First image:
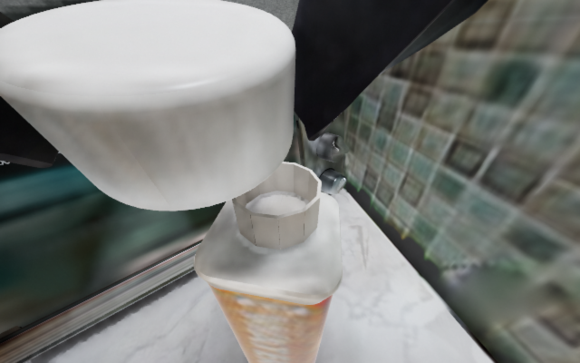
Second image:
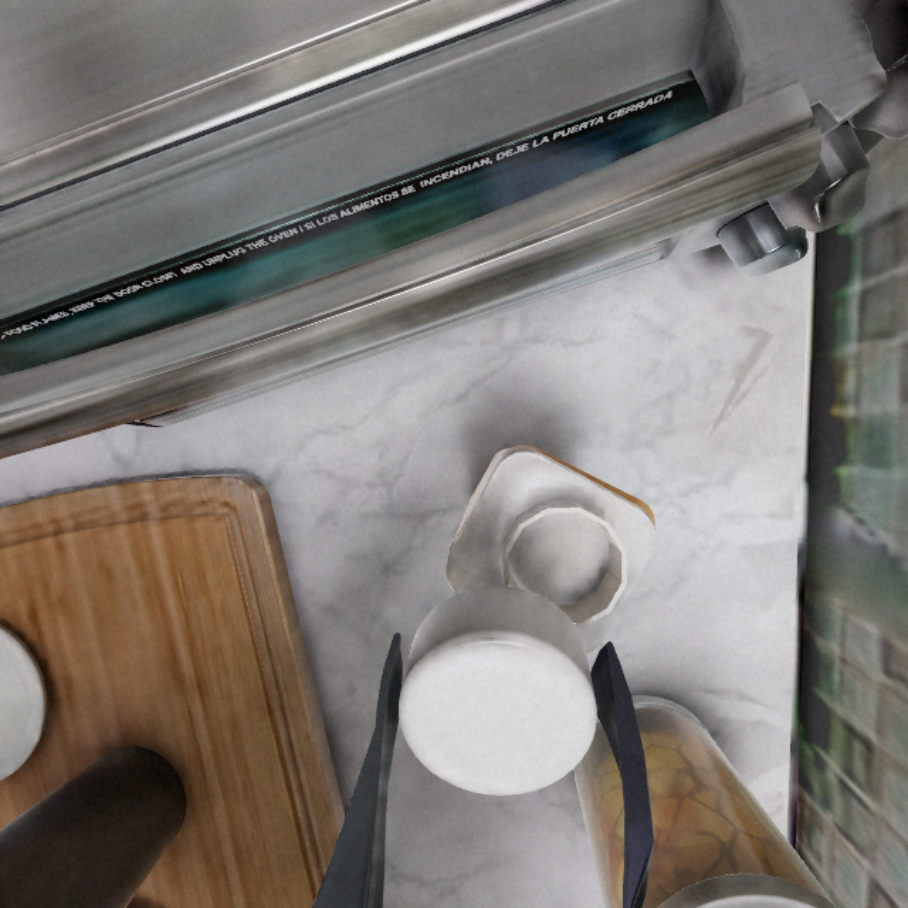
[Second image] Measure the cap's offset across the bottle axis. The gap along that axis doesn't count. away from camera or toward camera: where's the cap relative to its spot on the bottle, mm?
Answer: away from camera, 9.4 mm
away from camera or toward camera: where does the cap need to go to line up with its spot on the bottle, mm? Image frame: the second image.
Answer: toward camera, 9.4 mm
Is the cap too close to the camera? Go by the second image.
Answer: No.
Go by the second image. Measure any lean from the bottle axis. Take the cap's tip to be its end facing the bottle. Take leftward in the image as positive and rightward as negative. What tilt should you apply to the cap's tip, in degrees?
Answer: 4°
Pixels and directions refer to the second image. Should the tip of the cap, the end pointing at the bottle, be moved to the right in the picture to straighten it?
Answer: No
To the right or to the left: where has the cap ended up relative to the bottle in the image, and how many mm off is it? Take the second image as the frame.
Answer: To the left, 23.3 mm
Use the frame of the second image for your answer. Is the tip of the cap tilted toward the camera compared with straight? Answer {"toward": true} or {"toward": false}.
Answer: {"toward": true}
